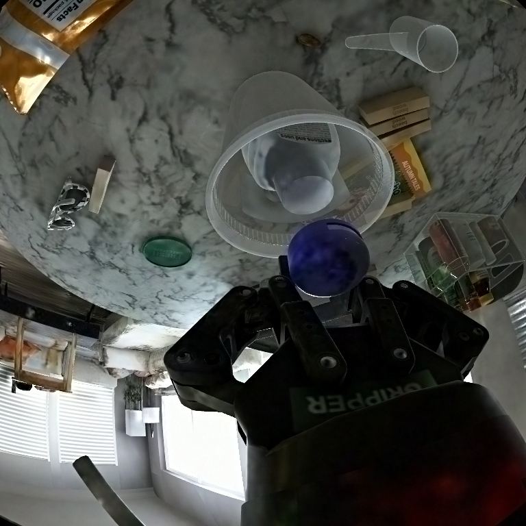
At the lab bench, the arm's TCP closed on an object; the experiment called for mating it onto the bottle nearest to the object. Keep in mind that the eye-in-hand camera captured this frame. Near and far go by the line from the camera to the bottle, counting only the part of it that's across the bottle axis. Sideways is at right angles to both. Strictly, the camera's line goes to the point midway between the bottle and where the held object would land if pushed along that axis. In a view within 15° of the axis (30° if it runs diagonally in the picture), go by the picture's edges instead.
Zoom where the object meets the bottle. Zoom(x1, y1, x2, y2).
zoom(240, 130, 410, 300)
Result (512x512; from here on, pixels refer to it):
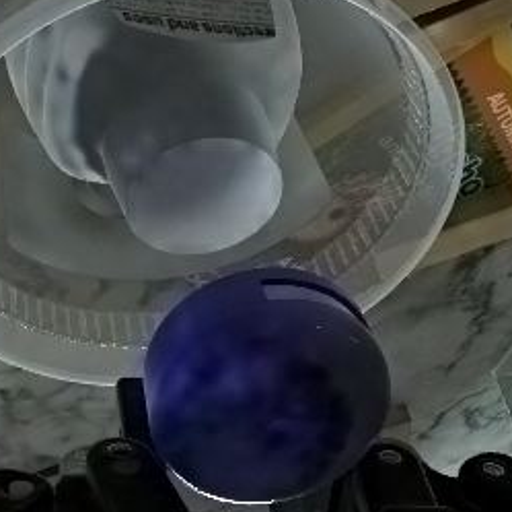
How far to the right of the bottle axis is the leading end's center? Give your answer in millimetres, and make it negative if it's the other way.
0.6
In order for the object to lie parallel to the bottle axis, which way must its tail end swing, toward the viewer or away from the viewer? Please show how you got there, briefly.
If it were straight, the object would be seen about 59° from end-on
It's seen about 40° from end-on
Its tail end leans 59 - 40 = 19° toward the viewer, so its leading end points away from the viewer
Answer: away
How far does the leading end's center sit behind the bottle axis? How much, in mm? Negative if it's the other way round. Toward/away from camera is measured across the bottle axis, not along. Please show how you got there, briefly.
Leading end at [258, 367], bottle at [204, 200]
Gap along the axis ≈ 32.4 mm
Pushed straight on, it lands at [217, 230]
Its miss has a component of 31.8 px away from the viewer
Scale that way ≈ 3.55 px/mm
Offset = 31.8 / 3.55 = 9.0 mm
Answer: 9.0
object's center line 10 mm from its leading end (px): [271, 405]
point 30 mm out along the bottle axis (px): [244, 328]
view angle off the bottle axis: 46°
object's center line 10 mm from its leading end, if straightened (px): [272, 417]
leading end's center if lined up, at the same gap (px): [247, 340]
